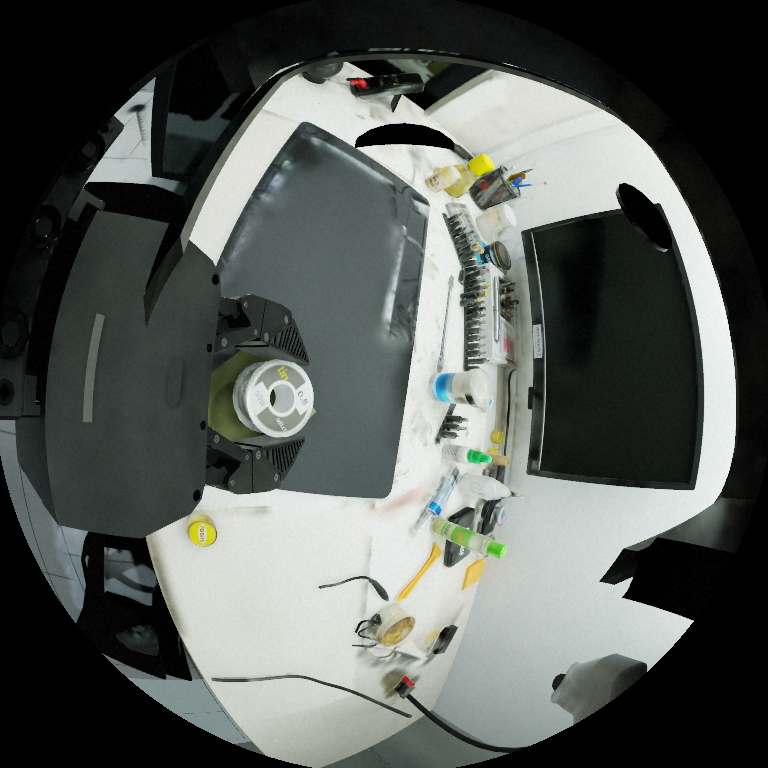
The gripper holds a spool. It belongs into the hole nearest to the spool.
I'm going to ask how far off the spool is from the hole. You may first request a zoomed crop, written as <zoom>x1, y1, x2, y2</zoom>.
<zoom>140, 290, 350, 500</zoom>
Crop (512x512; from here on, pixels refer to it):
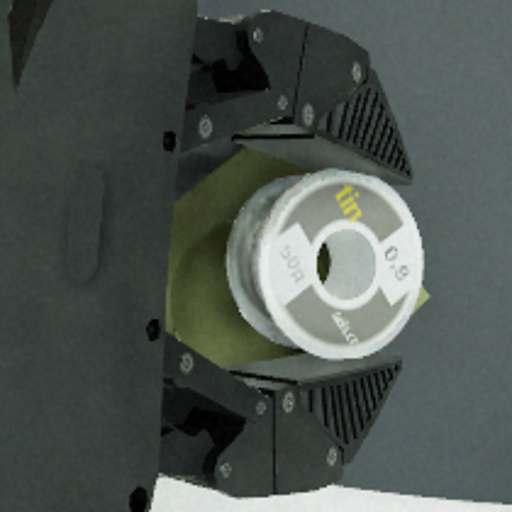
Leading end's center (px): (303, 261)
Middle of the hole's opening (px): (252, 305)
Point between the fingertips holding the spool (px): (372, 268)
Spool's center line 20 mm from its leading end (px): (331, 264)
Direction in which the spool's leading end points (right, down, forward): [-0.78, -0.01, 0.62]
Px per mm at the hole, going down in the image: 3.0
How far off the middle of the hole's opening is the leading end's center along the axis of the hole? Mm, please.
Hard to tell when looking along the axis: about 0 to 24 mm. A look from the side would help.
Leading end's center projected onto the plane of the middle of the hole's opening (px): (298, 261)
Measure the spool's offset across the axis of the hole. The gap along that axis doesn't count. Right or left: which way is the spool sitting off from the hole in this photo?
right
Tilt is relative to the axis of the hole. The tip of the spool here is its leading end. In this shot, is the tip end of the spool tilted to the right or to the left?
It's tilted to the left.
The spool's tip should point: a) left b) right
b
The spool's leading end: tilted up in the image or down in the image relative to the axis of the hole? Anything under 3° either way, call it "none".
none
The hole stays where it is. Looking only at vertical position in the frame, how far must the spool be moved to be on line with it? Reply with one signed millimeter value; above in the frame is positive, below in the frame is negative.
-15 mm
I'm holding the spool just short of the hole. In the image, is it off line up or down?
up
